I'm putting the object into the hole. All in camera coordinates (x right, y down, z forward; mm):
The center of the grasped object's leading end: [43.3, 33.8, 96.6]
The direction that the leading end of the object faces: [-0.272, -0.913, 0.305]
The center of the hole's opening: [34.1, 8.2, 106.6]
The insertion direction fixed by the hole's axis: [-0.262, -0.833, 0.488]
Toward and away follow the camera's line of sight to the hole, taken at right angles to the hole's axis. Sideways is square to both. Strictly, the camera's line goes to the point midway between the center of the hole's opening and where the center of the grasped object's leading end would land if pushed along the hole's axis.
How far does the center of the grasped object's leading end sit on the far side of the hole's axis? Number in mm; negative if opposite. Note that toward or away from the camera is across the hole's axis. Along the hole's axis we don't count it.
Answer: 4.7
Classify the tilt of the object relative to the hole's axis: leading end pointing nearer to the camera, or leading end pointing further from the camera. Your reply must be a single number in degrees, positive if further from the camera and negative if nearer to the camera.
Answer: -11
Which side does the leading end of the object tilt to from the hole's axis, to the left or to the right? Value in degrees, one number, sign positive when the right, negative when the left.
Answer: 4
